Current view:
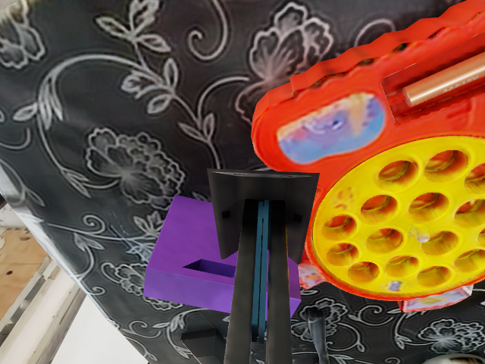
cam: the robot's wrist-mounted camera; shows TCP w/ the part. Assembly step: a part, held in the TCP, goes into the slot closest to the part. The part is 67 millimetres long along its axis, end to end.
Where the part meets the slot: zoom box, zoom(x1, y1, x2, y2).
zoom(110, 134, 340, 364)
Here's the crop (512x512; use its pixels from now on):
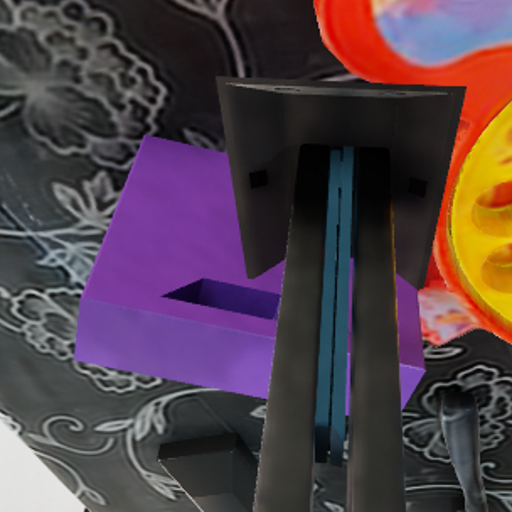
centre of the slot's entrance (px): (240, 299)
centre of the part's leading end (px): (335, 268)
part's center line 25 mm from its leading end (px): (336, 207)
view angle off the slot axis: 39.4 degrees
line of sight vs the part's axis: 29.9 degrees
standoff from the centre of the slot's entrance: 27.8 mm
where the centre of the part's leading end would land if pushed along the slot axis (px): (306, 339)
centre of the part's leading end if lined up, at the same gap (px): (262, 227)
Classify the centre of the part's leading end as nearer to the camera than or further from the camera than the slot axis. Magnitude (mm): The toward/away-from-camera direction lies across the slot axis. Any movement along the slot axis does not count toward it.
4.4 mm nearer
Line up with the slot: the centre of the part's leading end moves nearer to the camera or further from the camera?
further
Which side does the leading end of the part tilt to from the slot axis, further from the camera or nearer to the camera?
further
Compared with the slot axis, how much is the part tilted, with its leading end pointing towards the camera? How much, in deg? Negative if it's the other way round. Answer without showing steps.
-15.1
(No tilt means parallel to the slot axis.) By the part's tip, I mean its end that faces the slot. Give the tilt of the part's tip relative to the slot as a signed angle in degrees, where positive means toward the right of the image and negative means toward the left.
+11.6°
